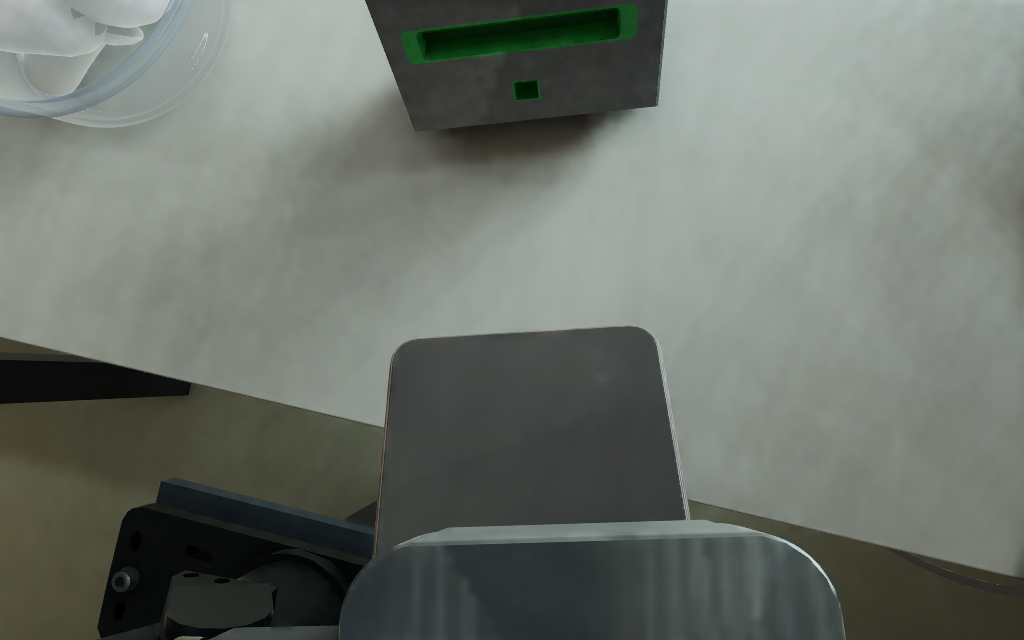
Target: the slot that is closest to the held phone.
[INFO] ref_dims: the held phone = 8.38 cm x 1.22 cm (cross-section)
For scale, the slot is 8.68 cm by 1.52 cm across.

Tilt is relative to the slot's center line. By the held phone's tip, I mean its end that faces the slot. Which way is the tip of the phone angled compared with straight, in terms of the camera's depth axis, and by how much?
Away from the camera, 6.4°
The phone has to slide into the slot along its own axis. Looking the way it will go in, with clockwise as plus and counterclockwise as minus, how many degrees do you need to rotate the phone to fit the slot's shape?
-3.4°
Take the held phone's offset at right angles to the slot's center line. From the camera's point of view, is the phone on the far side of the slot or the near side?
The near side
